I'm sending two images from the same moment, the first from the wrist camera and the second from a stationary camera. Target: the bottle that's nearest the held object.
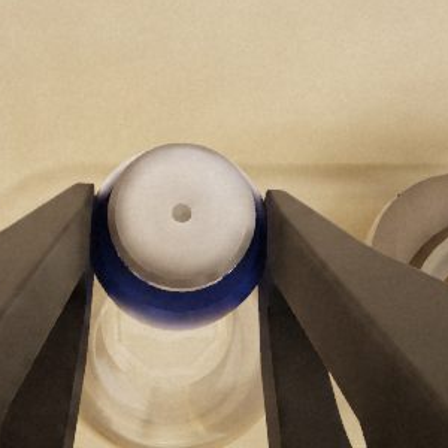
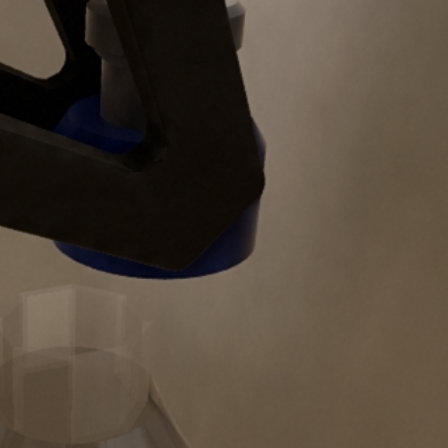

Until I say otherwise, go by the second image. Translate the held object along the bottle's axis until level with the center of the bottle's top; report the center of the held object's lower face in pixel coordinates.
[147, 314]

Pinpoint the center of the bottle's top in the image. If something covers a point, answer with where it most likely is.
[72, 320]

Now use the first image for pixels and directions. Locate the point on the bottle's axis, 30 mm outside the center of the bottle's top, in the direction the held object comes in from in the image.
[167, 303]

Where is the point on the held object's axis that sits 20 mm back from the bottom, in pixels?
[179, 226]

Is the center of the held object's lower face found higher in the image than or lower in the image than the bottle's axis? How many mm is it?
10 mm higher

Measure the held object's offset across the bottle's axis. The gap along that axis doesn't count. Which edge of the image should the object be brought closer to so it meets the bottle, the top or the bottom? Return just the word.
bottom

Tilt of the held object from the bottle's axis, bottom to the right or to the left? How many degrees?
1° left

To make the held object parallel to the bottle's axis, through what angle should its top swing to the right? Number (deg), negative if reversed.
-1

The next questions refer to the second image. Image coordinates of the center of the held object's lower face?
[152, 233]

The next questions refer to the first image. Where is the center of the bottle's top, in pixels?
[166, 316]

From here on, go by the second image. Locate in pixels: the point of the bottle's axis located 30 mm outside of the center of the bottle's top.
[75, 101]

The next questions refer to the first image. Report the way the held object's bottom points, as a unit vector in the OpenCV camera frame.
[0.02, 0.18, 0.98]

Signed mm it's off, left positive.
-2 mm

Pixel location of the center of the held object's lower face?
[176, 246]

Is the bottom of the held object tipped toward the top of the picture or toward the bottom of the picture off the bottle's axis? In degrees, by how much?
0°

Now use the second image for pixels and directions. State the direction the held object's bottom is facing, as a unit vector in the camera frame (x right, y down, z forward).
[-0.01, 0.90, 0.44]

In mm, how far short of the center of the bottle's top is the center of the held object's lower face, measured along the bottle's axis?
12 mm

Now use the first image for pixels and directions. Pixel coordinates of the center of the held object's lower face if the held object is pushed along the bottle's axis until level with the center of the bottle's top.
[175, 256]
